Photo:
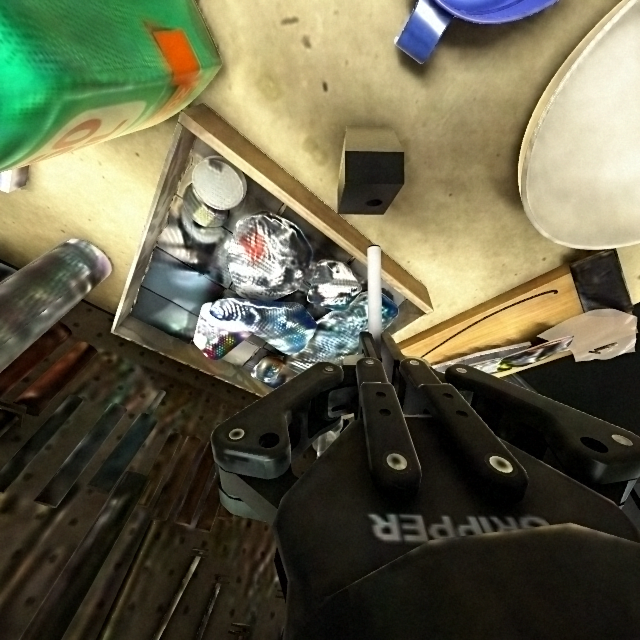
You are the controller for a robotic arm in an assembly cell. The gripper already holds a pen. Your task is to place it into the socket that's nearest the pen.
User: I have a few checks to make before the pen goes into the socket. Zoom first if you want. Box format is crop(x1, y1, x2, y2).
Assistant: crop(340, 180, 480, 320)
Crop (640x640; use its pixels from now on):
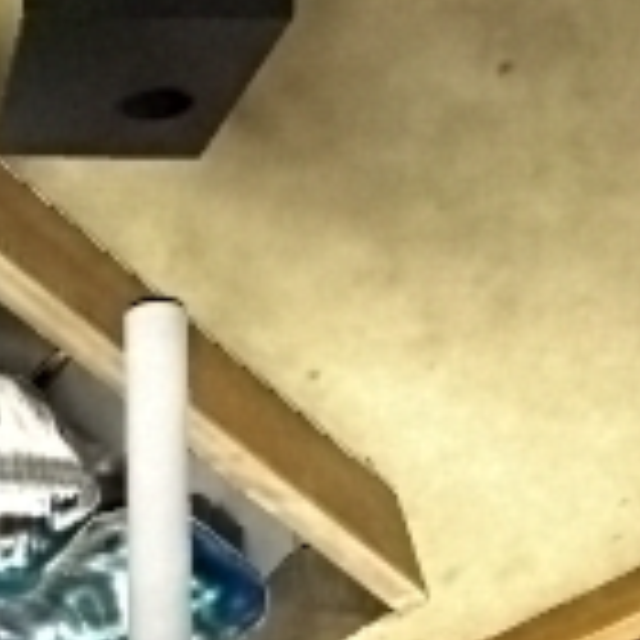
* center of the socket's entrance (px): [155, 105]
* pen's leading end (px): [155, 306]
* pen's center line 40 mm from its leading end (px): [159, 598]
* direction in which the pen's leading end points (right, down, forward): [0.02, -0.99, 0.14]
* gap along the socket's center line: 28.0 mm
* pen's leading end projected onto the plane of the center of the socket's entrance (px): [155, 98]
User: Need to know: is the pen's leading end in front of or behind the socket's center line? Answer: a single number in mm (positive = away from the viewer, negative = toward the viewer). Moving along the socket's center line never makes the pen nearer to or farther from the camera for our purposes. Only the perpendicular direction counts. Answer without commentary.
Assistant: -2.0
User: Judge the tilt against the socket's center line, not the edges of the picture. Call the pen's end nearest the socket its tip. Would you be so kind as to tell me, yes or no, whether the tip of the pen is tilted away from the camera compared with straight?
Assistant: Yes
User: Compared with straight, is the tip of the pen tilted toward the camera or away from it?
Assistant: The tip is tilted 8° away from the camera.
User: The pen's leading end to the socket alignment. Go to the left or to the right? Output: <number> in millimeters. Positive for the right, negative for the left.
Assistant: 0.1
